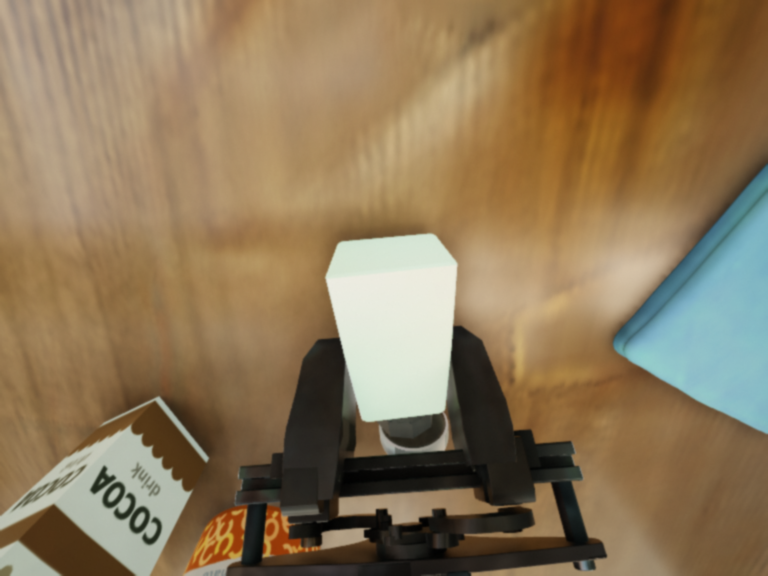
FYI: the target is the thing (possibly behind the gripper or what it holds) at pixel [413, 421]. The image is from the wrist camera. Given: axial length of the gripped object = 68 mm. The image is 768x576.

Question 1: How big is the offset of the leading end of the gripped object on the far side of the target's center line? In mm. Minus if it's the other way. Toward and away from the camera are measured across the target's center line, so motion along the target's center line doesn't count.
-0.4
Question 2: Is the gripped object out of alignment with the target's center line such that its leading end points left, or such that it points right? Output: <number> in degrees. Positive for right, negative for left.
0.0
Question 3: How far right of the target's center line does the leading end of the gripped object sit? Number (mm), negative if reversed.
-3.0
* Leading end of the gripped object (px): (405, 416)
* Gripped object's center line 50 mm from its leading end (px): (396, 302)
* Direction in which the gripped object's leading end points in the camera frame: [0.09, 0.91, 0.40]
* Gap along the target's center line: 3.4 mm
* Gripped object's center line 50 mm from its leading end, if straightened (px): (395, 301)
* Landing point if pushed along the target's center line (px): (405, 422)
